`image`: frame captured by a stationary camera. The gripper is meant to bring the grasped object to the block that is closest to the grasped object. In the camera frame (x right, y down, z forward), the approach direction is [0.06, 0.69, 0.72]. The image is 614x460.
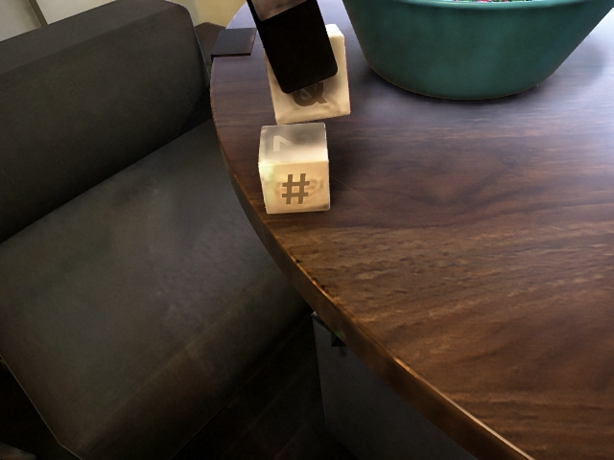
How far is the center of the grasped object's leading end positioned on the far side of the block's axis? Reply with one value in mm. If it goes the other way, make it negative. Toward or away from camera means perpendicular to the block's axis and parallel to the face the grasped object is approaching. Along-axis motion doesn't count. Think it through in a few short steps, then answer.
Leading end at (311, 109), block at (292, 141)
Gap along the axis ≈ 13.1 mm
Pushed straight on, it lands at (313, 135)
Its miss has a component of 4.2 px farther from the camera
Scale that way ≈ 1.31 px/mm
Offset = 4.2 / 1.31 = 3.2 mm
Final answer: +3.2

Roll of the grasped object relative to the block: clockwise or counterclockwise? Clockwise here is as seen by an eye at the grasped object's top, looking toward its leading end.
Counterclockwise

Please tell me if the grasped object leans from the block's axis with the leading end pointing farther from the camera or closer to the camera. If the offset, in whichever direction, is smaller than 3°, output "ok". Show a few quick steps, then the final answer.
If it were straight, the grasped object would be seen about 59° from end-on
It's seen about 72° from end-on
Its top leans 72 - 59 = 13° farther from the camera, so its leading end points closer to the camera
Final answer: Closer

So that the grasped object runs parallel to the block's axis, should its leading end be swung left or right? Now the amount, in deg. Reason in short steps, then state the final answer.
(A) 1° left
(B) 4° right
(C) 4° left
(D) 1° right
Leading end at (311, 109)
10 mm back along its center line: (308, 85)
If it were straight, that would be at (310, 87)
The difference has a component of 1.6 px left
At about 2.46 px/mm, that's 1.6 / 2.46 = 0.7 mm
Its top leans asin(0.7 / 10) = 4° that way, so its leading end points right
Final answer: C
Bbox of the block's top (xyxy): [257, 120, 328, 164]
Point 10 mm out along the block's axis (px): (290, 121)
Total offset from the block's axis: 9.6 mm
